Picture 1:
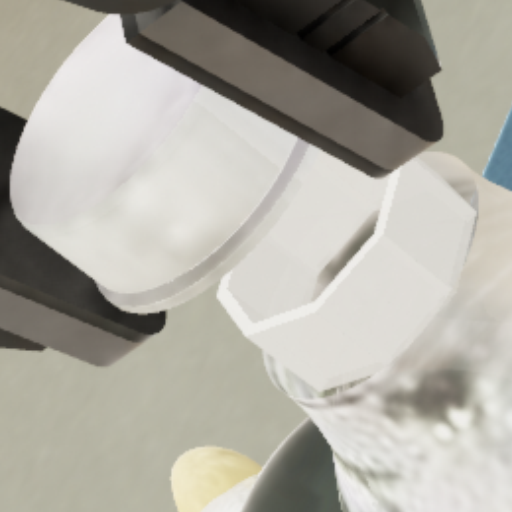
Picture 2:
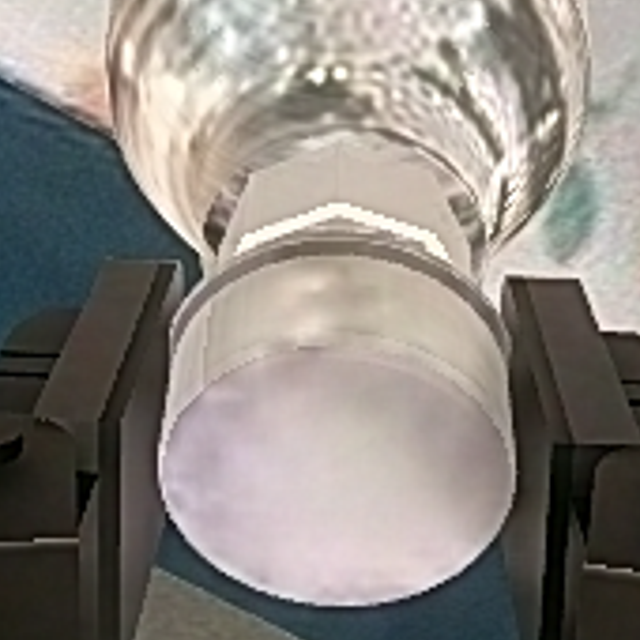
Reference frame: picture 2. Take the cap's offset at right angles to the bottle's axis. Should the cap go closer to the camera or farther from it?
Farther
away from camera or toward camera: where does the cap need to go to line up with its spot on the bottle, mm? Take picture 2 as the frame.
away from camera, 3.8 mm
